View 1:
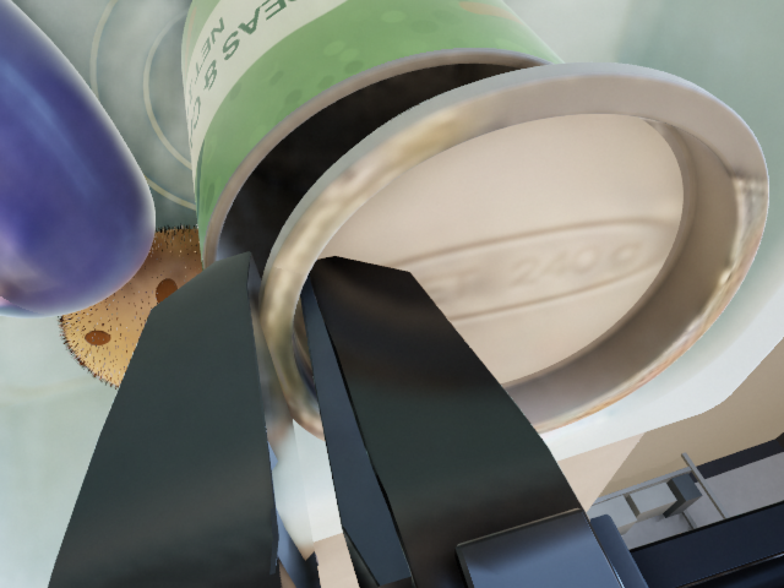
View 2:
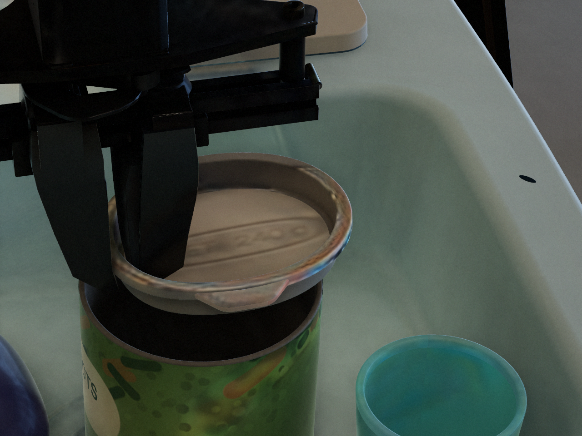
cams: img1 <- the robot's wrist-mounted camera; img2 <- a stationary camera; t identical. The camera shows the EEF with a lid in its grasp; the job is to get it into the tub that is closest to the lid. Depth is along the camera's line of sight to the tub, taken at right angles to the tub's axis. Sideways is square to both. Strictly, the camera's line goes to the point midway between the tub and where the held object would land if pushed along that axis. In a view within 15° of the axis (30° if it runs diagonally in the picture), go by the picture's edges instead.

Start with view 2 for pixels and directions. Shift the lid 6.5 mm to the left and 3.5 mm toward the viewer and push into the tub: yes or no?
No. Tilt the lid's tail end 6° to the right and 5° toward the viewer, pivoting on its leading end. Then make that move, and slide it straight in.
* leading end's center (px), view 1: [490, 272]
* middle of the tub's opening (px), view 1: [424, 256]
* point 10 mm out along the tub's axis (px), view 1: [448, 306]
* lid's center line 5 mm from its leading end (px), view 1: [503, 297]
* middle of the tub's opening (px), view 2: [201, 282]
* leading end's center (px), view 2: [227, 251]
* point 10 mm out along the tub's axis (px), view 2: [202, 252]
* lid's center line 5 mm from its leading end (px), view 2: [226, 234]
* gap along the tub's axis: 7.7 mm
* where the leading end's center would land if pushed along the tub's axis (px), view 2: [226, 273]
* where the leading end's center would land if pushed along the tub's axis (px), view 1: [469, 236]
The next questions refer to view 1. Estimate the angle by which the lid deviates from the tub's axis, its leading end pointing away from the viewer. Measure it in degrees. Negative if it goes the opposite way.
+7
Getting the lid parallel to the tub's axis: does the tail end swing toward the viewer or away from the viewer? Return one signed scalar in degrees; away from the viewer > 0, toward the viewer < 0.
+7
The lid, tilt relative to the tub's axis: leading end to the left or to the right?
right
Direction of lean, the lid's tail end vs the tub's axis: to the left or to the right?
left
